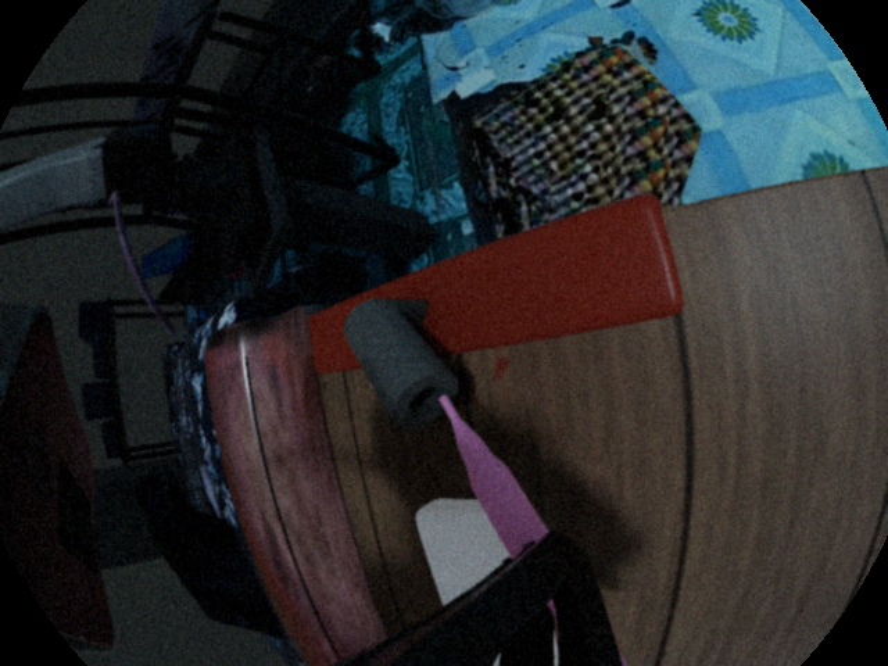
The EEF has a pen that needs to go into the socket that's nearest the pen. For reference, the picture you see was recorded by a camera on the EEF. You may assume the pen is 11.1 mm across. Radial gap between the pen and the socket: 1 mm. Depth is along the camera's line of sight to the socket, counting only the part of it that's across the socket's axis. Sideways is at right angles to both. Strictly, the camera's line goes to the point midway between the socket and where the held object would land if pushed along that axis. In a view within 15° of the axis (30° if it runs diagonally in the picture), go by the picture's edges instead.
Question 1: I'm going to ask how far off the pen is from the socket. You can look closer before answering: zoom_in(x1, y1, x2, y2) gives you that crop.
zoom_in(370, 290, 570, 490)
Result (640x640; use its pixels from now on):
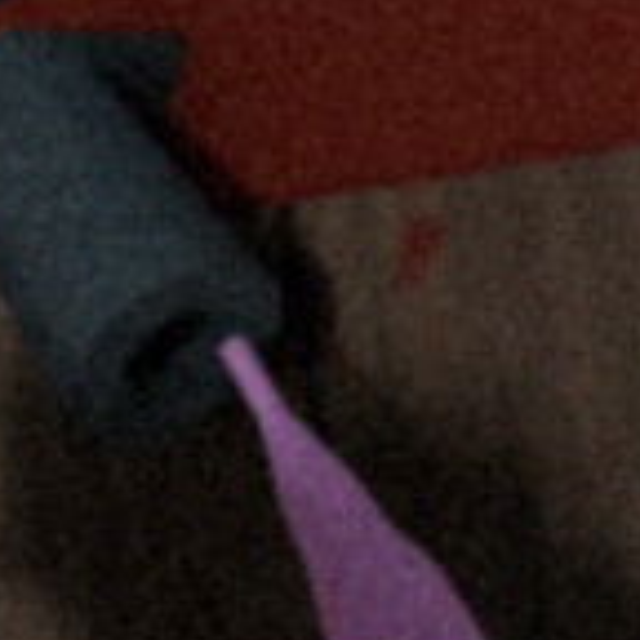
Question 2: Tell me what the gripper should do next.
Tilt the pen's back end 7° right, pivoting on its leading end. Move the pen 5.0 mm left and 2.4 mm to the far side. Then slide it straight in.
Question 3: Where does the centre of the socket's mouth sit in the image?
(179, 357)
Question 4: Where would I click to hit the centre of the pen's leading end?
(233, 346)
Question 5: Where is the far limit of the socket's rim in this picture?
(201, 384)
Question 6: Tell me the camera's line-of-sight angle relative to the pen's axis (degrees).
57°
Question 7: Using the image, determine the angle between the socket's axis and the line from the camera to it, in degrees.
56°
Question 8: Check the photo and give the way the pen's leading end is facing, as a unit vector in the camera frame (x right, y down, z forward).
[-0.41, -0.62, 0.67]
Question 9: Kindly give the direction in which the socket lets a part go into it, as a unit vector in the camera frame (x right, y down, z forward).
[-0.52, -0.55, 0.66]
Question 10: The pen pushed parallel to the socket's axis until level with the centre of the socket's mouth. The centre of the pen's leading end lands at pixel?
(211, 317)
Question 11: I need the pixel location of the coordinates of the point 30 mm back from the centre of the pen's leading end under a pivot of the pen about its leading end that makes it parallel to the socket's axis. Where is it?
(418, 577)
